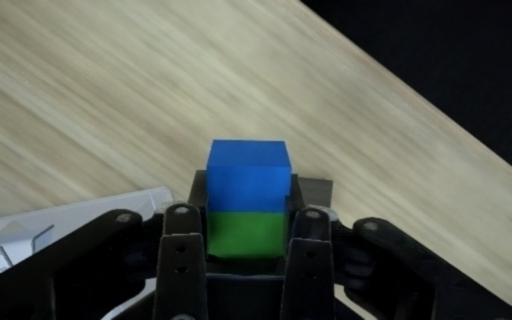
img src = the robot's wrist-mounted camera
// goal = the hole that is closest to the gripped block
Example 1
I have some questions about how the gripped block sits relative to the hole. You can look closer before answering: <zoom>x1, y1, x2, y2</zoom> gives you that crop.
<zoom>140, 70, 350, 280</zoom>
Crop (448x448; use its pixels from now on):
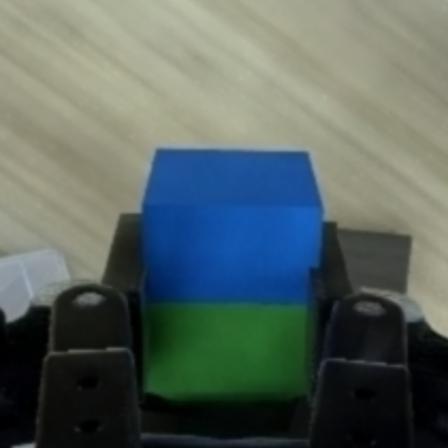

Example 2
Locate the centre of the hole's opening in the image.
[225, 377]

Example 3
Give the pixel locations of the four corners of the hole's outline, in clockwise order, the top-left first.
[174, 333], [313, 351], [288, 432], [126, 407]

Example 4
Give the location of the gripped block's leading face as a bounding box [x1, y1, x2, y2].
[159, 336, 296, 408]

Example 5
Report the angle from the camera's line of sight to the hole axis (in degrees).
60

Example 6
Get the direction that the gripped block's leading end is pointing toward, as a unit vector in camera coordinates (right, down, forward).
[-0.03, 0.94, 0.35]

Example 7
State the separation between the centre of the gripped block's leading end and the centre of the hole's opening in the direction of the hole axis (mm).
3.0

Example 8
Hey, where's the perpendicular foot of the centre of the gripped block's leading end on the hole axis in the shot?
[226, 365]

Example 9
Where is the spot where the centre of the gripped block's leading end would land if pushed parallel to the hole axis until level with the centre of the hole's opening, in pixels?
[227, 382]

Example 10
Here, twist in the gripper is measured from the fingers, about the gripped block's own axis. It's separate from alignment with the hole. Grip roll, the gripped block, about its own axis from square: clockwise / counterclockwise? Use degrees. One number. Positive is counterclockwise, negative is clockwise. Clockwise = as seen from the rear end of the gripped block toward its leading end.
+1

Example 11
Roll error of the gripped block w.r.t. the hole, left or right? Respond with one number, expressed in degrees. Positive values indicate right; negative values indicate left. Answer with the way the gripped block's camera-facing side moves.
+14

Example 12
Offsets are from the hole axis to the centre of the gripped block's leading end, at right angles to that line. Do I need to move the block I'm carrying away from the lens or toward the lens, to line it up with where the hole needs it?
I need to move it away from the lens.

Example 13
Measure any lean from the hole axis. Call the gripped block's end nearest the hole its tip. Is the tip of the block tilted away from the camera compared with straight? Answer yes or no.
yes

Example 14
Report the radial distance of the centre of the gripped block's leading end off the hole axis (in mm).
1.9

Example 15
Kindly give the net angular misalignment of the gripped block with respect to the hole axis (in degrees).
2
